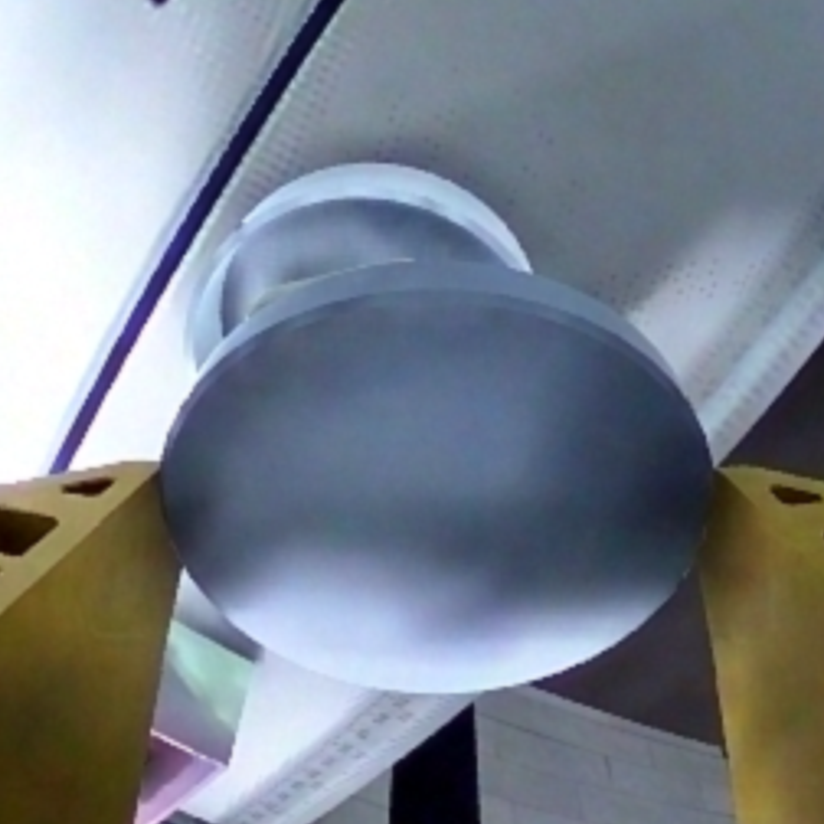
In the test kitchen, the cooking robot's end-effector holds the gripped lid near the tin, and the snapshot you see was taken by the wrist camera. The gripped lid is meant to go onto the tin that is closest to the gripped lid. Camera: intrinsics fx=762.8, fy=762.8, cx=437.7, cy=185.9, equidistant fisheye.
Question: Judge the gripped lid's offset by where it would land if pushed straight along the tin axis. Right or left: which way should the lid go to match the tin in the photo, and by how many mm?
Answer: Left, 12.3 mm
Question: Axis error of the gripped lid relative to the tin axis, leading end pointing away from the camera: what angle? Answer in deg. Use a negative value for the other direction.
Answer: -5
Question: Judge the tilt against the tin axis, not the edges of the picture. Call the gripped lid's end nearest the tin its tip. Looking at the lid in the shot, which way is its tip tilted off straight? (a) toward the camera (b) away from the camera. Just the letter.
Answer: a
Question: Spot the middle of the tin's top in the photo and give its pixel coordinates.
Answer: [364, 370]
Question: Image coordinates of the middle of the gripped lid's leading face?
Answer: [436, 501]
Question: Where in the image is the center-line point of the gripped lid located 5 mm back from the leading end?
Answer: [436, 527]
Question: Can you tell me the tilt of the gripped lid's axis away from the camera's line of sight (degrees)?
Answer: 42°
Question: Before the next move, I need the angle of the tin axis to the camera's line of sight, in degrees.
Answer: 27°
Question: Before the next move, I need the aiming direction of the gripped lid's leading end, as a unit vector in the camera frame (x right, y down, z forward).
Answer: [0.00, -0.32, 0.95]
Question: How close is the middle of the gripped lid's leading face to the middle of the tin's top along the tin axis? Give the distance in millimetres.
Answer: 36.9 mm
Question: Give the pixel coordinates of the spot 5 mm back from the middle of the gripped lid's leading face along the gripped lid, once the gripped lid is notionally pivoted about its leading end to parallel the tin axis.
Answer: [436, 525]
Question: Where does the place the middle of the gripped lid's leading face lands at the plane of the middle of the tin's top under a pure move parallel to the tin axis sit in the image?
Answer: [436, 372]
